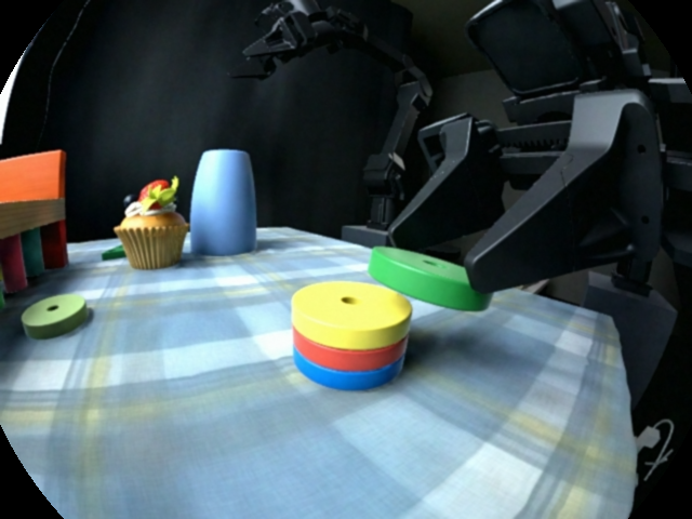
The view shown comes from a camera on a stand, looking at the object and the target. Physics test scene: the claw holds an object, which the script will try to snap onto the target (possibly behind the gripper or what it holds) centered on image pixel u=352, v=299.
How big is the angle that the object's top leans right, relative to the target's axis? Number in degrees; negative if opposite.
9.1

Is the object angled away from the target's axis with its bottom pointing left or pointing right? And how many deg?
Left, 9.1°

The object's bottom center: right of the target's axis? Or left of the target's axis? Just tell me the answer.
Right

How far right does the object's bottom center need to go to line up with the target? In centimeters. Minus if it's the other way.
-2.56

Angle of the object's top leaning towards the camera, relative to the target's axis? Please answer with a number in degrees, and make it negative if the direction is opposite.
-3.9

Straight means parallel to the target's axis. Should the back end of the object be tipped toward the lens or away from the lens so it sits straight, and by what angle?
Toward the lens, 3.9°

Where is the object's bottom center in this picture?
x=428, y=286

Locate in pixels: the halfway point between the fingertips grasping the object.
x=427, y=260

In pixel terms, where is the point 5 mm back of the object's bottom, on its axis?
x=433, y=272

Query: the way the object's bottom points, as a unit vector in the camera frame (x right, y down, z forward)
[-0.23, 0.95, 0.18]

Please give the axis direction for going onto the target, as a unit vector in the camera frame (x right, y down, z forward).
[-0.07, 0.97, 0.22]

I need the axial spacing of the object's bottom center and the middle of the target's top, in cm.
0.88 cm

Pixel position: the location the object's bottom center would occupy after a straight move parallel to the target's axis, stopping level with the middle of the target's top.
x=424, y=310

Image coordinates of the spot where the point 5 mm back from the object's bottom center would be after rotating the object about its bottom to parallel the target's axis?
x=430, y=272

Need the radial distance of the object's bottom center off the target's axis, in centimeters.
2.57 cm
